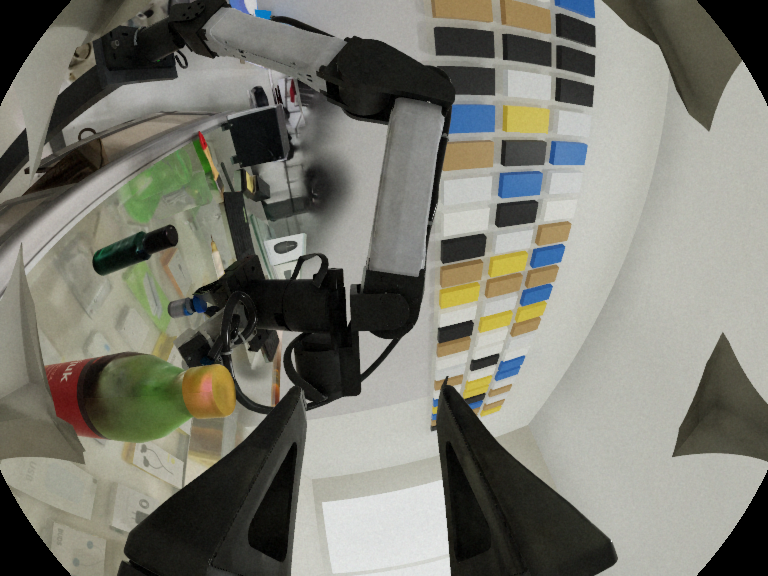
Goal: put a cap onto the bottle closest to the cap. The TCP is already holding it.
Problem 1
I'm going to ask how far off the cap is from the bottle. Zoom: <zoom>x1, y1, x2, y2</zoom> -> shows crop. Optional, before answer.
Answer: <zoom>140, 260, 240, 360</zoom>
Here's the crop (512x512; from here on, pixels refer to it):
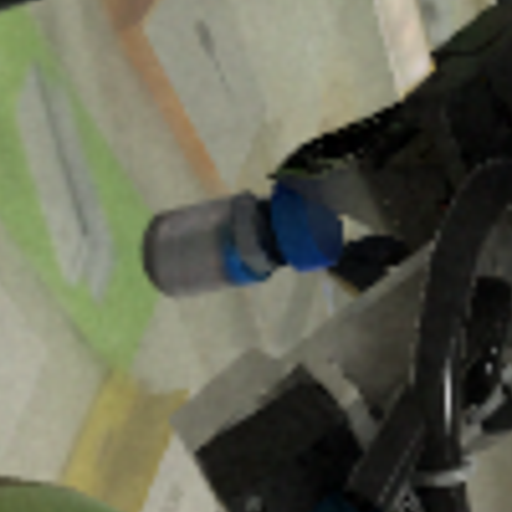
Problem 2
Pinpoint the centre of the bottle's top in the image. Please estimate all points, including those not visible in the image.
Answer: (273, 232)
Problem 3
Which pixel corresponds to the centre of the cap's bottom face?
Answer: (293, 225)
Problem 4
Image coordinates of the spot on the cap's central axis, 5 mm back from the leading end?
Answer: (309, 221)
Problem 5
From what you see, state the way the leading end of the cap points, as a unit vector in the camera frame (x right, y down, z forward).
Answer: [-0.95, 0.23, -0.20]
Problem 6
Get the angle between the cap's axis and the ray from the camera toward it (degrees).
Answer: 65.5 degrees
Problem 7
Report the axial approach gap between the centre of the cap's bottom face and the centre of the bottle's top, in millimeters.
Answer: 9 mm
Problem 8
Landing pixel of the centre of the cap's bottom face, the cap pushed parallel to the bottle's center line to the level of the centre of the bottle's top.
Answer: (268, 231)
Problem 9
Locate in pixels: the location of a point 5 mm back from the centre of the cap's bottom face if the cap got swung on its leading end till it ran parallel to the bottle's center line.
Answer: (308, 221)
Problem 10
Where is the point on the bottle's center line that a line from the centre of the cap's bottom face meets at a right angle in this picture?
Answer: (298, 226)
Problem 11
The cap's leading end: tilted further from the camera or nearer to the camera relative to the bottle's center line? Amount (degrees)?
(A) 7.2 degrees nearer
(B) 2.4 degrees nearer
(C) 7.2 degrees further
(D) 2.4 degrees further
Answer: A
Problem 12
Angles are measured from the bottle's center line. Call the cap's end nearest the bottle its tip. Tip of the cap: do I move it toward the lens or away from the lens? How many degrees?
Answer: Away from the lens, 7.2°
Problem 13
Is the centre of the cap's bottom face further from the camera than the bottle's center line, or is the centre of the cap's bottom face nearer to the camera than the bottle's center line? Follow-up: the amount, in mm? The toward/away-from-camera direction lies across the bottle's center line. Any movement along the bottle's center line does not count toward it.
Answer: Hard to tell from this view: probably between 10 mm nearer and 2 mm further. I'd look again from closer, or from another side.
